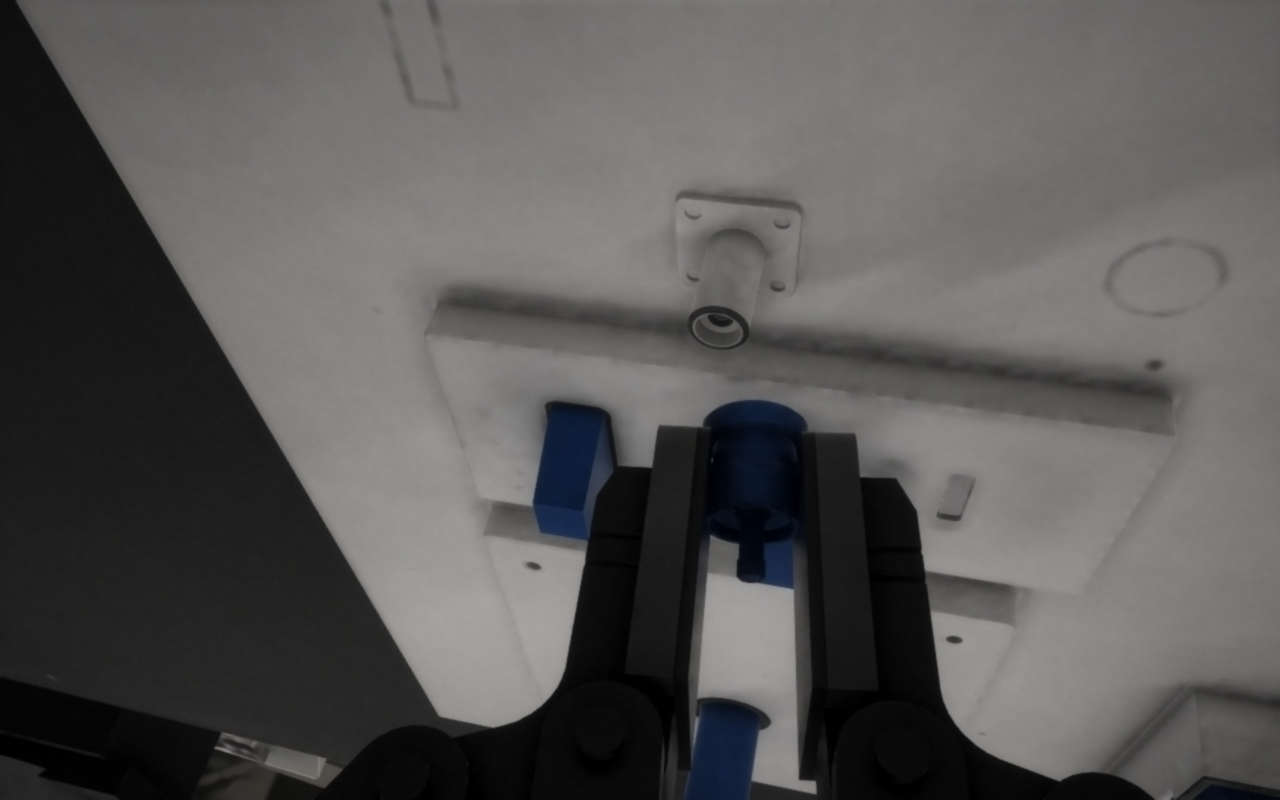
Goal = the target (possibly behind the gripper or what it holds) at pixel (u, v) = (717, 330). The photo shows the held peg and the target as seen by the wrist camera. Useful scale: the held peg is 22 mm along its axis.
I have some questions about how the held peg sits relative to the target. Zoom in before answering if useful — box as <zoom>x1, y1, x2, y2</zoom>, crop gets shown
<zoom>640, 260, 1030, 650</zoom>
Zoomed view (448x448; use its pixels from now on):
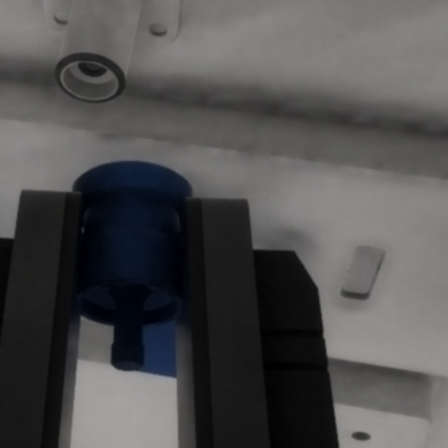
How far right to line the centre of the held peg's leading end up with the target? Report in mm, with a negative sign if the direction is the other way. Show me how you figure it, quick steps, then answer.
Leading end at [132, 189], target at [89, 81]
Gap along the axis ≈ 7.5 mm
Pushed straight on, it lands at [141, 140]
Its miss has a component of 63.4 px right
Scale that way ≈ 8.4 px/mm
Offset = 63.4 / 8.4 = 7.5 mm
Final answer: -7.5
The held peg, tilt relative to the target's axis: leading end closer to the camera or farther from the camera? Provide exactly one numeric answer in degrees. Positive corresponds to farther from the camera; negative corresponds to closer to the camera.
-6
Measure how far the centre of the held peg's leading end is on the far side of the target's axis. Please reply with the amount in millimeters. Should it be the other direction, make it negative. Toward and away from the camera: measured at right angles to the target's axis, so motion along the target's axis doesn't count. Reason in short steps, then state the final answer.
Leading end at [132, 189], target at [89, 81]
Gap along the axis ≈ 7.5 mm
Pushed straight on, it lands at [141, 140]
Its miss has a component of 48.2 px farther from the camera
Scale that way ≈ 5.32 px/mm
Offset = 48.2 / 5.32 = 9.1 mm
Final answer: +9.1
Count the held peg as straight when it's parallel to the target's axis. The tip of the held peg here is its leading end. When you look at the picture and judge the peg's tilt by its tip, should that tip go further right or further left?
The tip should go further right.
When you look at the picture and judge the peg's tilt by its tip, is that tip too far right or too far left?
The tip is too far left.
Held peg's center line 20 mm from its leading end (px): [127, 347]
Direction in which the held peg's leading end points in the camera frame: [0.08, -0.86, 0.51]
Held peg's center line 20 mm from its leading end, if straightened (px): [104, 336]
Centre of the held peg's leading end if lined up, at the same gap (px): [77, 130]
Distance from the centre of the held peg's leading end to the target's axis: 11.8 mm
